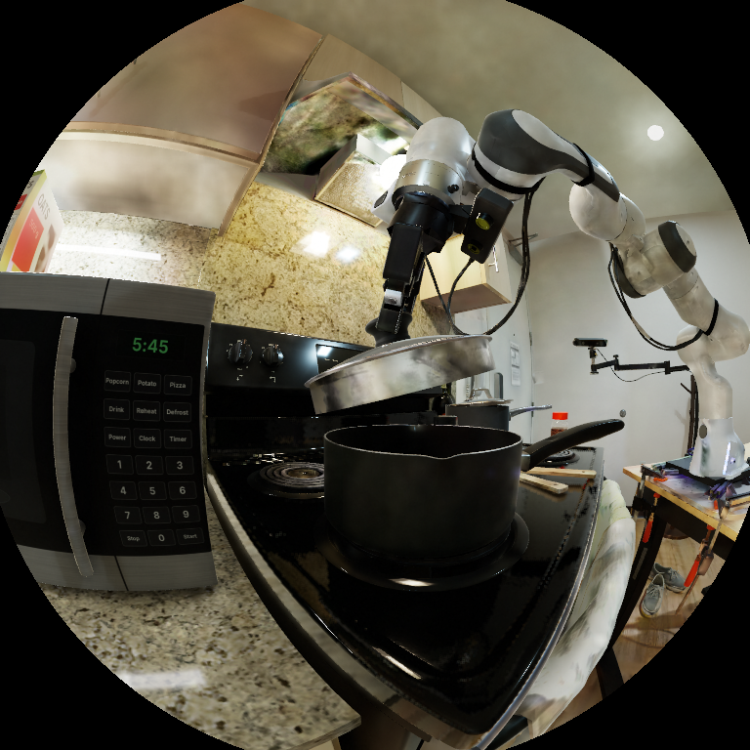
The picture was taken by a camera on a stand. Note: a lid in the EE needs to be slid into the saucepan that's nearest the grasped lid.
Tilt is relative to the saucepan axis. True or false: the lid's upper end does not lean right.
true
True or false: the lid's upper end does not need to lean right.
false
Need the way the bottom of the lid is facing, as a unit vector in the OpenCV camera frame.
[0.24, 0.97, -0.07]
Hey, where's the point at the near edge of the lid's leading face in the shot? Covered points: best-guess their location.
(402, 395)
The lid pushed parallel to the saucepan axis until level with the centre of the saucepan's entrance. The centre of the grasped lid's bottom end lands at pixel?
(405, 434)
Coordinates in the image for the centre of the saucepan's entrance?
(424, 435)
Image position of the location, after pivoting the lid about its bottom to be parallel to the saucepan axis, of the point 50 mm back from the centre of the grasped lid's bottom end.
(406, 346)
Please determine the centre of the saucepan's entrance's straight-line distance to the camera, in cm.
29.1 cm
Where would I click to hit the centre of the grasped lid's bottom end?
(406, 392)
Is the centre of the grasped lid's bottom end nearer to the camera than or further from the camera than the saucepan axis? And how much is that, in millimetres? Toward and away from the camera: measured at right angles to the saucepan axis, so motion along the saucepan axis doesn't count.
Hard to tell from this view: probably between 1 mm nearer and 29 mm further. I'd look again from closer, or from another side.
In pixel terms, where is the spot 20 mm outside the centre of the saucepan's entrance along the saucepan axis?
(424, 416)
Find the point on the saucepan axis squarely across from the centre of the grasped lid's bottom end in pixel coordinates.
(425, 392)
